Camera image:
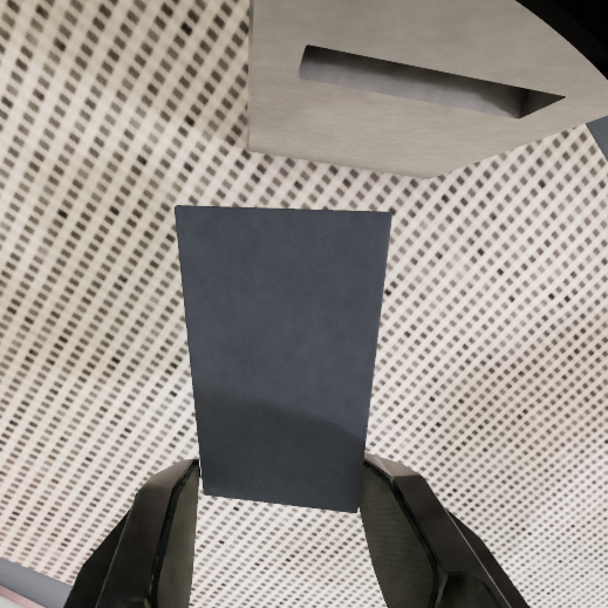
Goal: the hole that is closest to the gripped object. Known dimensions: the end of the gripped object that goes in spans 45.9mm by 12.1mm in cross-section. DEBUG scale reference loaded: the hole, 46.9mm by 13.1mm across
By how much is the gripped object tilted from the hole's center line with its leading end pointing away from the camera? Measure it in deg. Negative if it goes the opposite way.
0
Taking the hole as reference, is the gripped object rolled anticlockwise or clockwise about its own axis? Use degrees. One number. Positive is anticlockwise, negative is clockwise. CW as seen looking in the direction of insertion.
+14
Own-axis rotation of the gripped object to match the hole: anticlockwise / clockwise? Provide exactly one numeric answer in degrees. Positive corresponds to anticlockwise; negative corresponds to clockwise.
-14
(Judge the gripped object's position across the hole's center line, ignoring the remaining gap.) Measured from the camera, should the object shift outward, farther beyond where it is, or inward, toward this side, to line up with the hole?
Inward
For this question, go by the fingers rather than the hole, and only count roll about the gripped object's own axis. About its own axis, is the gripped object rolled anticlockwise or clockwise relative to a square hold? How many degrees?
anticlockwise, 13°
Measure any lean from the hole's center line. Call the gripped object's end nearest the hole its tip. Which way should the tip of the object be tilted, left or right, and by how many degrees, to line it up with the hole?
Right, 4 degrees
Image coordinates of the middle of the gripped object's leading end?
[284, 210]
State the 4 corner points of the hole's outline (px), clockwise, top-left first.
[306, 44], [567, 96], [518, 119], [296, 77]
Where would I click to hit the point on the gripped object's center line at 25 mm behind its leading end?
[280, 326]
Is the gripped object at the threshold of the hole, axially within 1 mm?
no
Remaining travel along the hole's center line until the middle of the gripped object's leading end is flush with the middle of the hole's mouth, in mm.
22.0 mm
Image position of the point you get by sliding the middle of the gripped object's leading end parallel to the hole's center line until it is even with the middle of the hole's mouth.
[295, 81]
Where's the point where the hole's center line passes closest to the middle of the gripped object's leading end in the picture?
[398, 222]
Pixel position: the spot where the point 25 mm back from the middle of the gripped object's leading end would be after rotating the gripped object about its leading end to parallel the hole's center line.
[273, 326]
